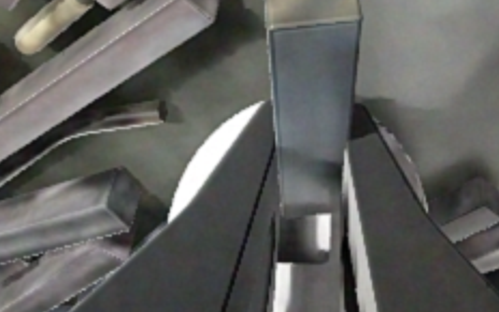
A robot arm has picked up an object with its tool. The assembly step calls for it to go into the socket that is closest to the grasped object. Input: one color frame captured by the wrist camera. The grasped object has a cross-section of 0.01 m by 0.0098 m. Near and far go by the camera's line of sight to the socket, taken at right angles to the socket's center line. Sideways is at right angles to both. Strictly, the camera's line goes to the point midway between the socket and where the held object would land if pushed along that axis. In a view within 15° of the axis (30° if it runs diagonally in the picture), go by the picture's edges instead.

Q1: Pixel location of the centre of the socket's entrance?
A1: [296, 223]
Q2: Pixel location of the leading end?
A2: [309, 183]
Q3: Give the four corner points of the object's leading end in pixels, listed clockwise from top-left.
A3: [276, 155], [334, 148], [343, 212], [282, 221]
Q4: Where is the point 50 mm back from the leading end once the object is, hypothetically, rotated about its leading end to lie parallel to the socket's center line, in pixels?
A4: [262, 32]
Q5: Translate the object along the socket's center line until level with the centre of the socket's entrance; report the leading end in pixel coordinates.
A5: [312, 192]
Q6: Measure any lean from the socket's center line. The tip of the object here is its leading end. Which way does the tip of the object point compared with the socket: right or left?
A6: Left
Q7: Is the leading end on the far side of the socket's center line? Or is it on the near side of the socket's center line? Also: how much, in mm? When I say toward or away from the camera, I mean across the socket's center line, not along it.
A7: Far side, 3.3 mm
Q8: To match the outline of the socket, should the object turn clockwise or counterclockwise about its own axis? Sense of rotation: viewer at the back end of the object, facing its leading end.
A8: Clockwise
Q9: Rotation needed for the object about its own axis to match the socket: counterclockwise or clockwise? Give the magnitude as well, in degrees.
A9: Clockwise, 9°
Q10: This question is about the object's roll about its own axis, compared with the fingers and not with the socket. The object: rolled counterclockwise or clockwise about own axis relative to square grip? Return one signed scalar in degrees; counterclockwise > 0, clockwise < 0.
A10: +9
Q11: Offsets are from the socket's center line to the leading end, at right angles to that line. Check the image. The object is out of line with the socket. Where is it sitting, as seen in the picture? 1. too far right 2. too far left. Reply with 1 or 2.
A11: 1
